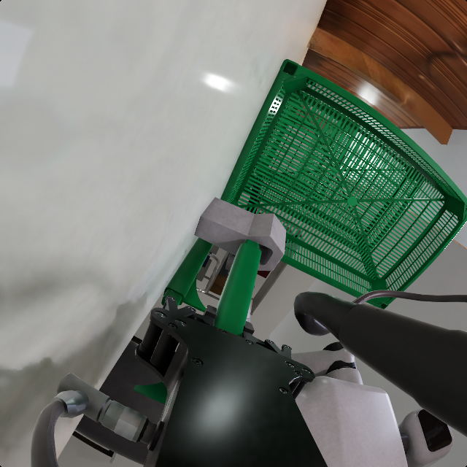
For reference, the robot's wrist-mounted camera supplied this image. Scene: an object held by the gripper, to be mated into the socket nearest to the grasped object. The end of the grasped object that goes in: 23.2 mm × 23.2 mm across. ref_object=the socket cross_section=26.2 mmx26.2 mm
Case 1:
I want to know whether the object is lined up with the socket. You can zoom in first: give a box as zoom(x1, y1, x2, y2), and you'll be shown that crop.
zoom(200, 170, 320, 290)
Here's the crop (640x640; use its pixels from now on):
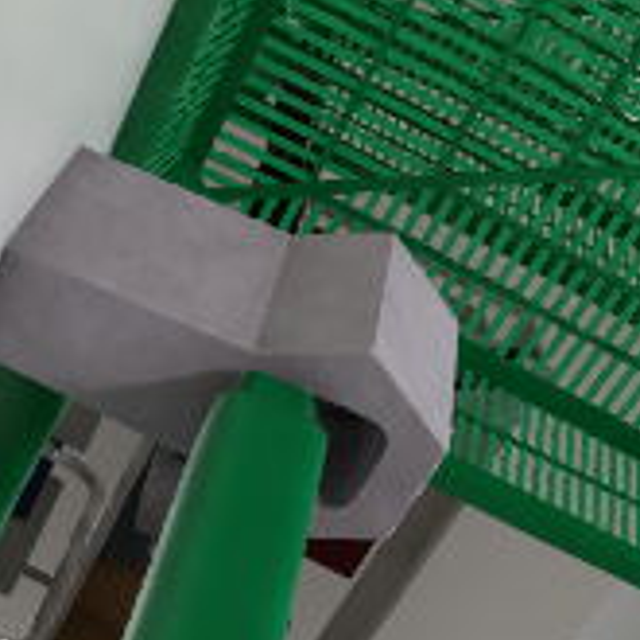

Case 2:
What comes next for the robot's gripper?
Shift the object 1.12 cm right and 0.95 cm to the far side. Then guide it straight in.

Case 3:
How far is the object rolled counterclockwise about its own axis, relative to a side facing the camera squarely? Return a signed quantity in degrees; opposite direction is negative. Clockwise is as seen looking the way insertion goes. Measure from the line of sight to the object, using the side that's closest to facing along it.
-9
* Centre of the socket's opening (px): (314, 450)
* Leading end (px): (269, 407)
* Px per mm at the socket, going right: 4.7
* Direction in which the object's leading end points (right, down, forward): [0.22, -0.52, 0.82]
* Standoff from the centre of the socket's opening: 0.23 cm
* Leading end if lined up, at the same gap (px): (312, 457)
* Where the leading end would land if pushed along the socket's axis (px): (271, 401)
